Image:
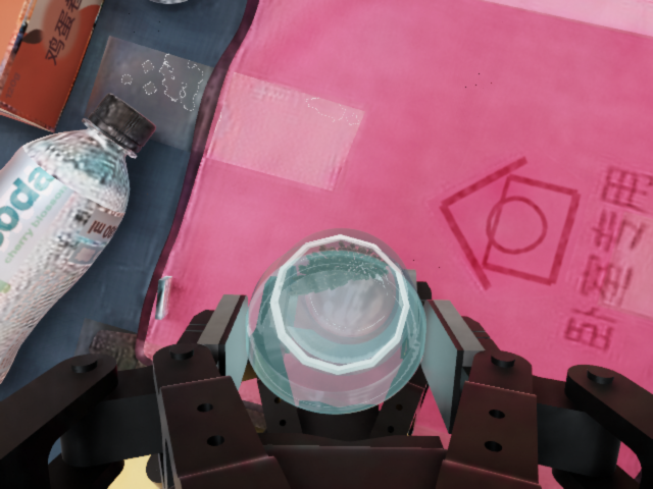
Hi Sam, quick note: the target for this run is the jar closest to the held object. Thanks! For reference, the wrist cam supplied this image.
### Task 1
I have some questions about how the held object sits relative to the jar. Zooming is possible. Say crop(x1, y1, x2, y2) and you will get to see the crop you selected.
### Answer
crop(220, 190, 500, 470)
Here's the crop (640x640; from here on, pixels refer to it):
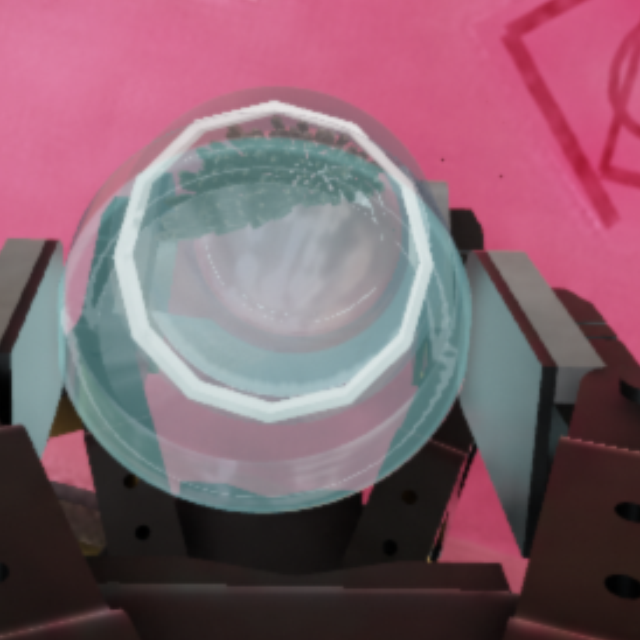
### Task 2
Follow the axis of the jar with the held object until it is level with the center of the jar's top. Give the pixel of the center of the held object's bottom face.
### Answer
[268, 288]
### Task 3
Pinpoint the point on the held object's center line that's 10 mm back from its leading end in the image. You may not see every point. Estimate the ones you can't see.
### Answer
[263, 332]
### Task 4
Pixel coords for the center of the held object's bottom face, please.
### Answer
[262, 296]
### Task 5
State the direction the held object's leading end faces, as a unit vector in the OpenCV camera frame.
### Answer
[-0.01, -0.32, 0.95]
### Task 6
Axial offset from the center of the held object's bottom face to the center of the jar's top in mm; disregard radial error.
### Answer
Unclear when looking along the axis: about 0 to 17 mm. A look from the side would help.
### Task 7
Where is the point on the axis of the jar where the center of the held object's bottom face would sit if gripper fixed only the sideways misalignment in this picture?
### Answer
[265, 266]
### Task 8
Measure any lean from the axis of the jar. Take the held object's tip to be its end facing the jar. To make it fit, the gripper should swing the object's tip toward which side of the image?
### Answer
Right
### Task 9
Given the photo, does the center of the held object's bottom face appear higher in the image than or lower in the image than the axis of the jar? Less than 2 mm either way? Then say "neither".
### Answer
Lower
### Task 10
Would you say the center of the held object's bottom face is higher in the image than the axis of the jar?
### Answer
No
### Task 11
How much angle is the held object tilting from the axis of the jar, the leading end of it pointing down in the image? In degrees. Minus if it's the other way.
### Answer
-22
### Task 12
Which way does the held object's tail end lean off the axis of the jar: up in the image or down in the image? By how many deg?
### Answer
Down, 22°
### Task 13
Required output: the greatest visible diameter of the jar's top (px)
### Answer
318 px
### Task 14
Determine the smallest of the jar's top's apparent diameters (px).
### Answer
310 px
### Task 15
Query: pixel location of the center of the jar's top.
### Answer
[271, 260]
